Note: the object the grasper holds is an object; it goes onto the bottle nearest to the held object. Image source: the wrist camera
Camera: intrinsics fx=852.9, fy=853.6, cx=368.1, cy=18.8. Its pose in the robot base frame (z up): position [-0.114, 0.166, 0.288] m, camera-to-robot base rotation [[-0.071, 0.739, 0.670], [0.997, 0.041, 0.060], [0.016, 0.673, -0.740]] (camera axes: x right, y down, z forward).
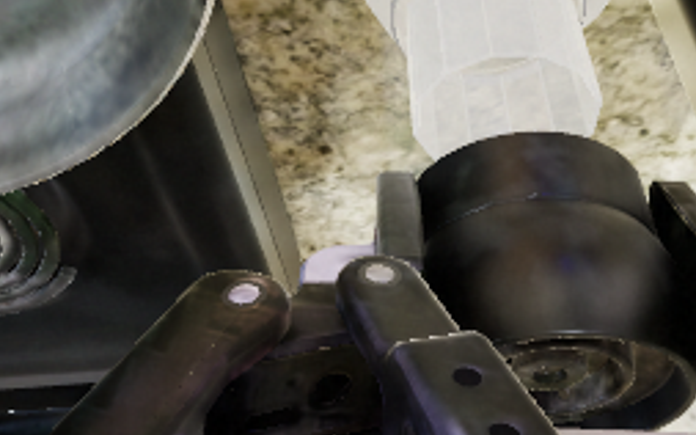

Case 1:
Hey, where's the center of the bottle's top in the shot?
(505, 117)

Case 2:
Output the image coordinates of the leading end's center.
(522, 205)

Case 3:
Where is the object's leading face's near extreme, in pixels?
(509, 131)

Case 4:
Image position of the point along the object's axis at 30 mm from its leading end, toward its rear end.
(546, 349)

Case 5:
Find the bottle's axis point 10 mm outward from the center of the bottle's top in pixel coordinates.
(512, 153)

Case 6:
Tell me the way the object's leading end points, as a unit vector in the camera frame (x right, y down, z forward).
[0.00, -0.68, 0.74]

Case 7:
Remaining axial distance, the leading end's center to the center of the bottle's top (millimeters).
22 mm

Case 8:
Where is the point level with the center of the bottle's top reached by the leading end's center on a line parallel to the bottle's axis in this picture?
(508, 123)

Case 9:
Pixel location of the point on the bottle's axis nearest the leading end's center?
(520, 199)

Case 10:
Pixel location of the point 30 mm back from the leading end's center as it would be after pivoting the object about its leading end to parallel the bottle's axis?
(548, 348)

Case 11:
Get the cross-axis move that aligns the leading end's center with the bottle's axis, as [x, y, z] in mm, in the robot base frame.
[-2.0, -0.9, 0.0]

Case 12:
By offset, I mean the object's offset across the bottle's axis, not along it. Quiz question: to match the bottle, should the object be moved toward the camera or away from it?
Toward it

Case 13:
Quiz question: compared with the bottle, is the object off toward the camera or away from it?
Away from it

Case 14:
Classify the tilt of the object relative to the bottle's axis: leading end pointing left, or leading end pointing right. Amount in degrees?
right, 1°

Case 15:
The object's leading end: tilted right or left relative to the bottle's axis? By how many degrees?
right, 1°

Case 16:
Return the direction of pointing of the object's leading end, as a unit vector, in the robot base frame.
[-0.01, 0.01, -1.00]

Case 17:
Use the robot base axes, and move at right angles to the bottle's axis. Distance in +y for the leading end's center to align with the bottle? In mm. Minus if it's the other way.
-1
